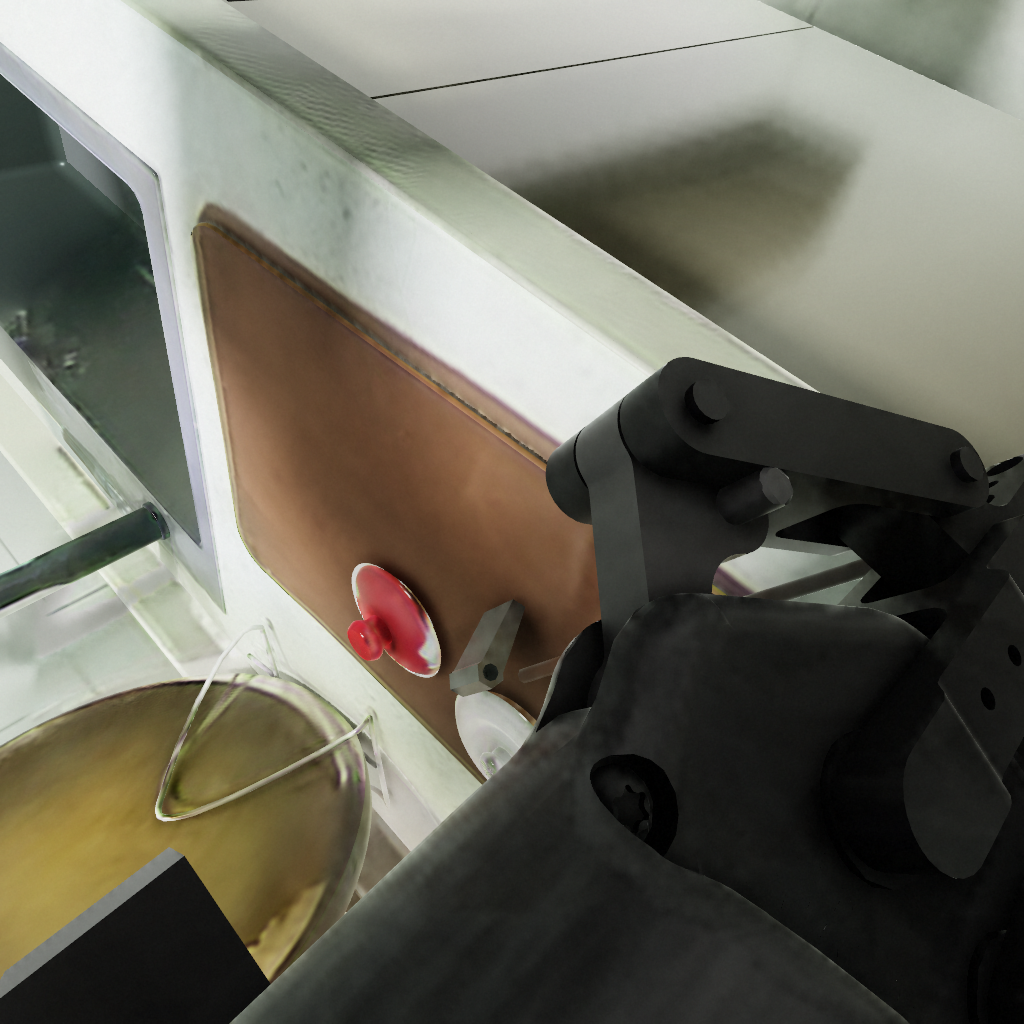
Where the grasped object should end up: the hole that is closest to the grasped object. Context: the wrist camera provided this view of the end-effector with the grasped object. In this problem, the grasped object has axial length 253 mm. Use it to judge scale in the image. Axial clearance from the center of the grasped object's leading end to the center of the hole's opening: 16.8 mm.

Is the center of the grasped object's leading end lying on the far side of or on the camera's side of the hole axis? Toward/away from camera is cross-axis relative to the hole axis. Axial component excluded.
Far side
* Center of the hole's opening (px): x=490, y=672
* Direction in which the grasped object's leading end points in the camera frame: [-0.48, 0.34, 0.81]
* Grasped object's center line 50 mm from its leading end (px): x=587, y=655
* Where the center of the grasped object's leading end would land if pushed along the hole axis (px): x=503, y=681
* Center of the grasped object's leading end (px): x=522, y=676
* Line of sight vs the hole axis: 29°
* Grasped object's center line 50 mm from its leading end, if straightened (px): x=588, y=657
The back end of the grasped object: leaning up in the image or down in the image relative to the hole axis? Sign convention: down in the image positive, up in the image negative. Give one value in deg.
-1
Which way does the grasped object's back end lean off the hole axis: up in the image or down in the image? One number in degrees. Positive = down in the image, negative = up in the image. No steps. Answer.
-1
